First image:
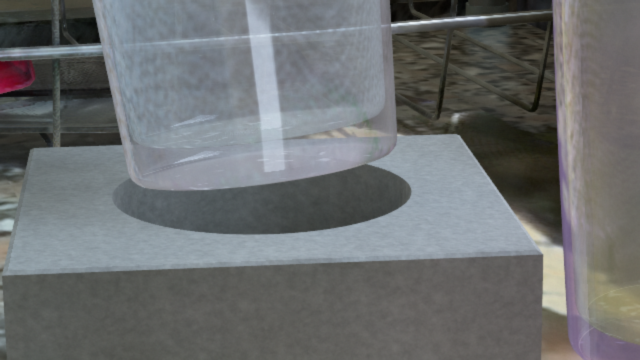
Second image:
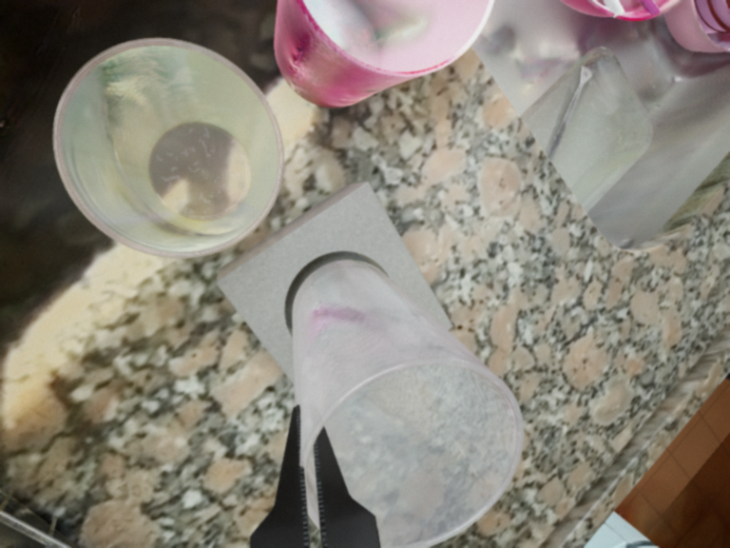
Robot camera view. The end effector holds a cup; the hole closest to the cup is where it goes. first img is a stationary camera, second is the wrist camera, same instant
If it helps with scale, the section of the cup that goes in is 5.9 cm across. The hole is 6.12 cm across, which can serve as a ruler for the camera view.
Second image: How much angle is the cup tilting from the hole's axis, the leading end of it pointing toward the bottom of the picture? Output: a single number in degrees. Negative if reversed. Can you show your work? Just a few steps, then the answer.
Leading end at (345, 308)
50 mm back along its center line: (366, 355)
If it were straight, that would be at (373, 337)
The difference has a component of 17.8 px toward the bottom of the picture
At about 2.31 px/mm, that's 17.8 / 2.31 = 7.7 mm
Its back end leans asin(7.7 / 50) = 9° that way, so its leading end points toward the top of the picture
Answer: -9

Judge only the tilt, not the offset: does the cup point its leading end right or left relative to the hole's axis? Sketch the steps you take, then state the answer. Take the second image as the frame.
Leading end at (345, 308)
50 mm back along its center line: (366, 355)
If it were straight, that would be at (373, 337)
The difference has a component of 6.2 px left
At about 2.31 px/mm, that's 6.2 / 2.31 = 2.7 mm
Its back end leans asin(2.7 / 50) = 3° that way, so its leading end points right
Answer: right

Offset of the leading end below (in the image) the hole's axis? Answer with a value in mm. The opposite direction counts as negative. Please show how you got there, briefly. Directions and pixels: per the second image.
Leading end at (345, 308), hole at (342, 308)
Gap along the axis ≈ 5.3 mm
Pushed straight in, it lands at (342, 306)
Its miss has a component of 1.5 px toward the top of the picture
Scale that way ≈ 1.82 px/mm
Offset = 1.5 / 1.82 = 0.8 mm
Answer: -0.8
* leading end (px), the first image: (264, 167)
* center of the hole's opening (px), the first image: (262, 191)
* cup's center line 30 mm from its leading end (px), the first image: (245, 21)
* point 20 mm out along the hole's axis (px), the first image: (260, 96)
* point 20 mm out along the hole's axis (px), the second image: (351, 317)
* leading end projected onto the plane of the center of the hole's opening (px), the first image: (265, 192)

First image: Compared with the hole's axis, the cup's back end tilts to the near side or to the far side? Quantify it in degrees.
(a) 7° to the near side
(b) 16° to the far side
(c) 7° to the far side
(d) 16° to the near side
c

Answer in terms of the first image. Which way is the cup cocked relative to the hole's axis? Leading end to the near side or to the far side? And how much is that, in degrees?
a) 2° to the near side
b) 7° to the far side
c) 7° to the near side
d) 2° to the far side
c

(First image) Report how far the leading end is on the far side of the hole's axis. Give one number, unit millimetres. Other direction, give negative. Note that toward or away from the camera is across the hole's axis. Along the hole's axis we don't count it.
-0.6
